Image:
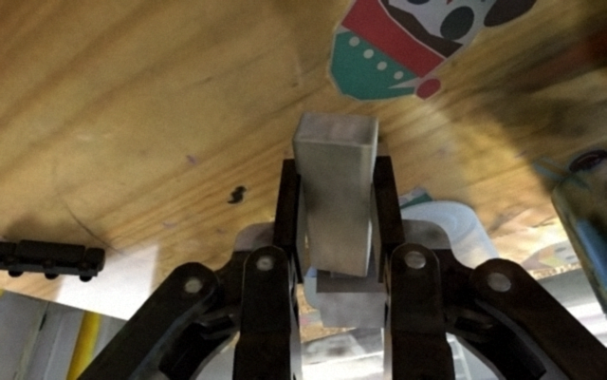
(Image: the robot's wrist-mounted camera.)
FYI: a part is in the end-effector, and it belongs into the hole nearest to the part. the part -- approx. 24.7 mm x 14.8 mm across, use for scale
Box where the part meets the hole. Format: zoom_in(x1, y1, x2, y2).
zoom_in(210, 60, 450, 300)
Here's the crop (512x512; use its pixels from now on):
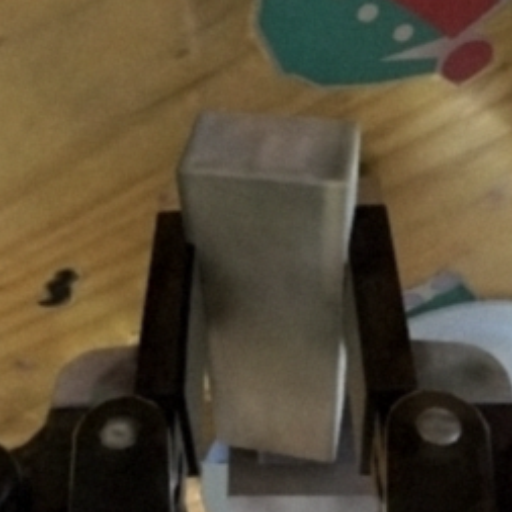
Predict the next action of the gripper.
Tilt the part's back end 5.7 degrees toward the camera, pivoting on its leading end. Turn it 11.0 degrees counterclockwise, as seen from its back end. Shift the part 0.78 cm right and 0.08 cm away from the camera. Then guide it straight in.
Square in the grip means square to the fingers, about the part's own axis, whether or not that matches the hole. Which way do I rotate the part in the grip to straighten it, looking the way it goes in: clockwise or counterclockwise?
counterclockwise
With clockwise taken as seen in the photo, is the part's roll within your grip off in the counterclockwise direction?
No
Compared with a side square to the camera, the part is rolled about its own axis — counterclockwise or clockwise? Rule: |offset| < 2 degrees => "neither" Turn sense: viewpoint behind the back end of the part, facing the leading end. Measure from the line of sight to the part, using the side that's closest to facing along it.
clockwise
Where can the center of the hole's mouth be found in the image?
(317, 429)
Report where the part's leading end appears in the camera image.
(280, 424)
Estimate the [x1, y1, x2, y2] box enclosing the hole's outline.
[257, 395, 380, 464]
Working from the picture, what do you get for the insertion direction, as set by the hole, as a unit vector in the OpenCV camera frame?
[0.11, 0.59, 0.80]
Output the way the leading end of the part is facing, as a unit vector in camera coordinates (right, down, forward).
[0.10, 0.67, 0.74]
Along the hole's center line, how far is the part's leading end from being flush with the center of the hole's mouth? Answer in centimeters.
0.41 cm
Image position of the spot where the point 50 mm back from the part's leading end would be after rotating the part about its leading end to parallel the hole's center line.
(273, 287)
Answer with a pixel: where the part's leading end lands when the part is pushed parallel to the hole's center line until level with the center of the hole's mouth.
(281, 432)
